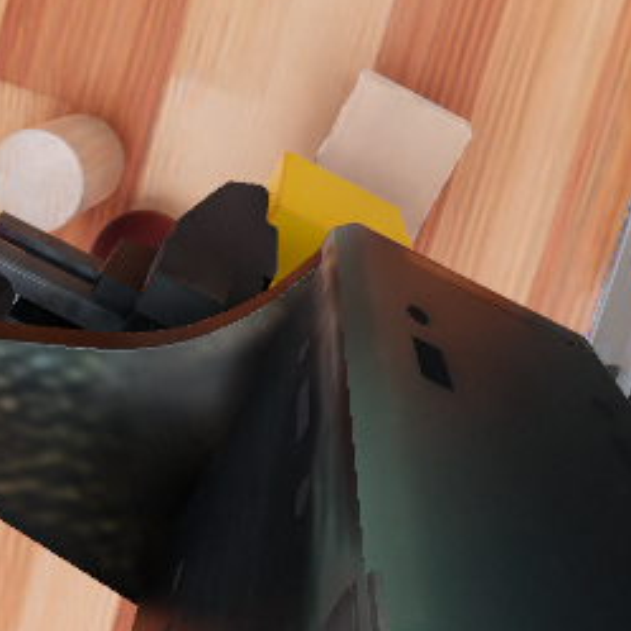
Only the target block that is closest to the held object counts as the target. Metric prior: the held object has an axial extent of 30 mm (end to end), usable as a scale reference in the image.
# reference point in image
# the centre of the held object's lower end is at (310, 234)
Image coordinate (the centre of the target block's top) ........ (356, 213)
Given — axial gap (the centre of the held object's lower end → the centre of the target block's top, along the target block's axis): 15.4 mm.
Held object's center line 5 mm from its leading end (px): (310, 245)
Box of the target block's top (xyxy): [245, 71, 474, 353]
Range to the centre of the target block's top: 16.7 cm
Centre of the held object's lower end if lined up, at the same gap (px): (353, 233)
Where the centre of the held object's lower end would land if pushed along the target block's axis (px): (317, 214)
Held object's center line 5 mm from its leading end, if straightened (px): (308, 242)
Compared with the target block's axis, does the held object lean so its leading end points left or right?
Left
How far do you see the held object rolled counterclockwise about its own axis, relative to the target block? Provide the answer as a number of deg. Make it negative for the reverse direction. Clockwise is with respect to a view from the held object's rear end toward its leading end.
-0.7
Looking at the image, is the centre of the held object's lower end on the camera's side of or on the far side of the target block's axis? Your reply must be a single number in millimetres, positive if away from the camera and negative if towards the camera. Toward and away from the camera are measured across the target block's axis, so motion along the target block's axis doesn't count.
2.8
